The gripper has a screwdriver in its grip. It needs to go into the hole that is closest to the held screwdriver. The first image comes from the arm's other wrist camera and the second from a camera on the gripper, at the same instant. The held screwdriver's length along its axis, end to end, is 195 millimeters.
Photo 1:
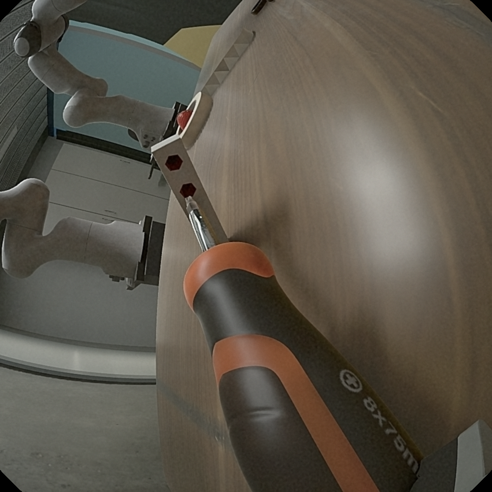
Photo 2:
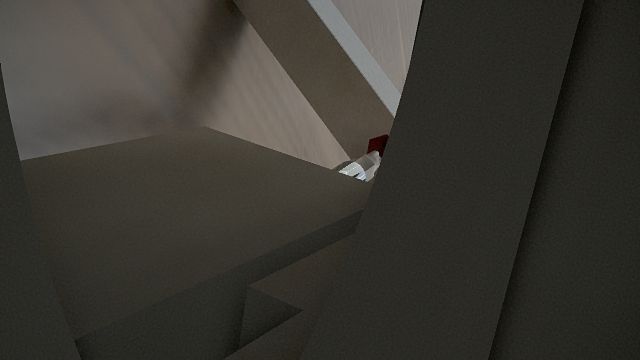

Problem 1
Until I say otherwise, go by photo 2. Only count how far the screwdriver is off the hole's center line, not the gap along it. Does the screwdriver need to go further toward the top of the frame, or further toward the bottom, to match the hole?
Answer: Further toward the bottom
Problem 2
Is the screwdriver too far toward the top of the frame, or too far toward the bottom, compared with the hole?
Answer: Too far toward the top
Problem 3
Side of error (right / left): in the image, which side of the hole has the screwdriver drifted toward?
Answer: Right
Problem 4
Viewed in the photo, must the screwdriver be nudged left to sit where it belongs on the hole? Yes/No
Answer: Yes
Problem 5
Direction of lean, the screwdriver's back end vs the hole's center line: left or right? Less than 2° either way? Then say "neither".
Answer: neither
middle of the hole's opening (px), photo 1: (188, 190)
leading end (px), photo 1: (188, 197)
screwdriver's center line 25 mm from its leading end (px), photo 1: (196, 216)
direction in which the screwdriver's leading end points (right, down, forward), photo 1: [-0.39, -0.56, 0.74]
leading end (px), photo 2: (377, 157)
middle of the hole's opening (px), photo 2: (383, 152)
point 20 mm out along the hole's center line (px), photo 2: (364, 167)
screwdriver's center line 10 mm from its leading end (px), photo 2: (367, 164)
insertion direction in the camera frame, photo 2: [0.35, -0.25, 0.91]
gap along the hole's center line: 11 mm
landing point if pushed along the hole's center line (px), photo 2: (387, 149)
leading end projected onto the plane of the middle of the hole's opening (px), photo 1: (185, 191)
